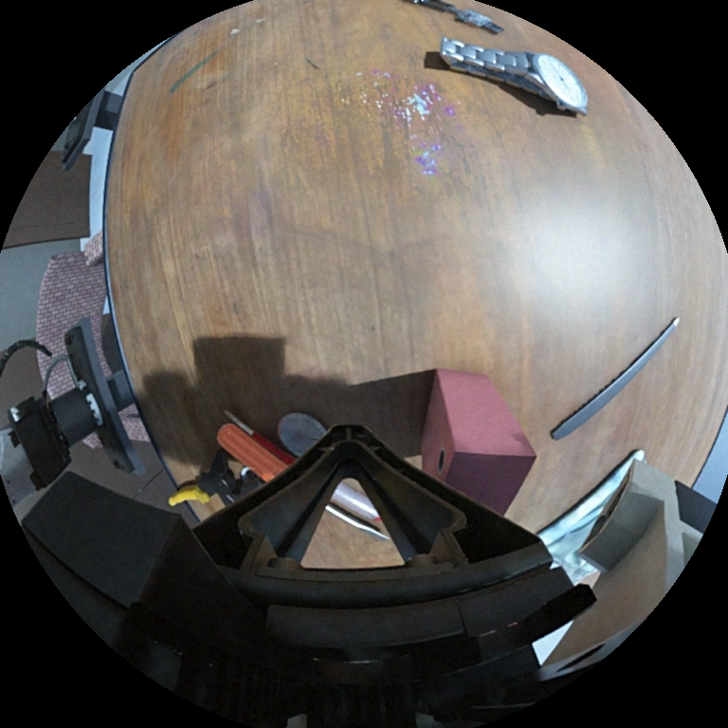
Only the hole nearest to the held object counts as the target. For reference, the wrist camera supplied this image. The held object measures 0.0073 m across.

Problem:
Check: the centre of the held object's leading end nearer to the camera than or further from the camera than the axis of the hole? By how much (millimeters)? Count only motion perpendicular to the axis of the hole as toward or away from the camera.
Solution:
0.5 mm further
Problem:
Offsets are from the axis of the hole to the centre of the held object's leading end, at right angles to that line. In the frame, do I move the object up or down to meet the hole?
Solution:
down
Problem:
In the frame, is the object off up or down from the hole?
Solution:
up
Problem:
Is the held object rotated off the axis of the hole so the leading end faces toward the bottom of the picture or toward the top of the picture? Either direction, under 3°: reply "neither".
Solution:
up
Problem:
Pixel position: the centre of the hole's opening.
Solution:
(441, 460)
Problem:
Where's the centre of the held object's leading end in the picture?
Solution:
(367, 443)
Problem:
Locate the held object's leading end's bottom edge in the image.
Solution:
(367, 453)
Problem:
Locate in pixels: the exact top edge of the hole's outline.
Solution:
(442, 449)
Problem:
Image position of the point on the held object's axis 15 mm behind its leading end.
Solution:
(328, 440)
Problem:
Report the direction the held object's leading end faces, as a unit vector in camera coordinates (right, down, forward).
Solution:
[0.99, 0.05, -0.10]
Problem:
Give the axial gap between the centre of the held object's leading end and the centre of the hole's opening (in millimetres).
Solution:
28.2
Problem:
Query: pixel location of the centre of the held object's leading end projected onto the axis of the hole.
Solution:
(366, 451)
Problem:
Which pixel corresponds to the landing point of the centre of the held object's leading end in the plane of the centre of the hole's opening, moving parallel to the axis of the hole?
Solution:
(442, 453)
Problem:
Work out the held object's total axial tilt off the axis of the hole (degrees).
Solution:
5
